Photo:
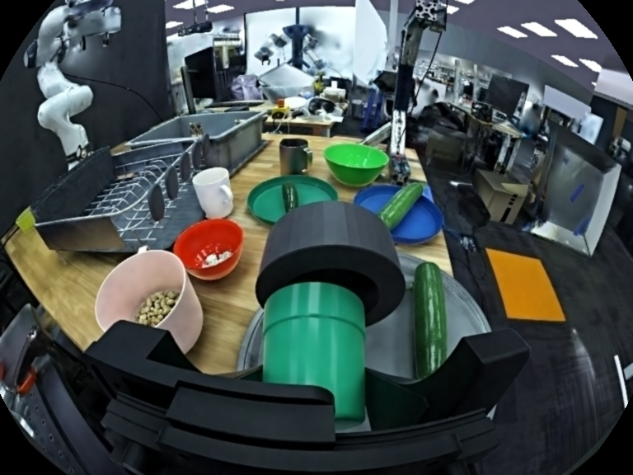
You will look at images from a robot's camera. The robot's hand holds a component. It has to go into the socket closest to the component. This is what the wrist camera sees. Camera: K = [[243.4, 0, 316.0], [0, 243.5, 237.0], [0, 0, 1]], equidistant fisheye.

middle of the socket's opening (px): (330, 300)
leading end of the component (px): (314, 314)
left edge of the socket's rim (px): (282, 300)
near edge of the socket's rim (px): (332, 268)
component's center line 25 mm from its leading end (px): (313, 343)
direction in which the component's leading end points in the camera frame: [0.00, -0.60, 0.80]
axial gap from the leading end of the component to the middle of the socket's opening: 12.0 mm
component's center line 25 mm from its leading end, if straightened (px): (313, 345)
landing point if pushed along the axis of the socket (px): (314, 301)
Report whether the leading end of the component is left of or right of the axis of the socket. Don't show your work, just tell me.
left
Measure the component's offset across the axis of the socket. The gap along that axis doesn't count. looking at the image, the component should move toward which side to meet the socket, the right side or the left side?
the right side
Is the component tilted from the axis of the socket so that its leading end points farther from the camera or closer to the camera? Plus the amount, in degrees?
4° farther
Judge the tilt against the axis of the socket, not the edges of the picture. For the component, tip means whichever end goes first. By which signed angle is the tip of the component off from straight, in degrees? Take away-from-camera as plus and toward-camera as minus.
+4°
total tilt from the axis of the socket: 4°
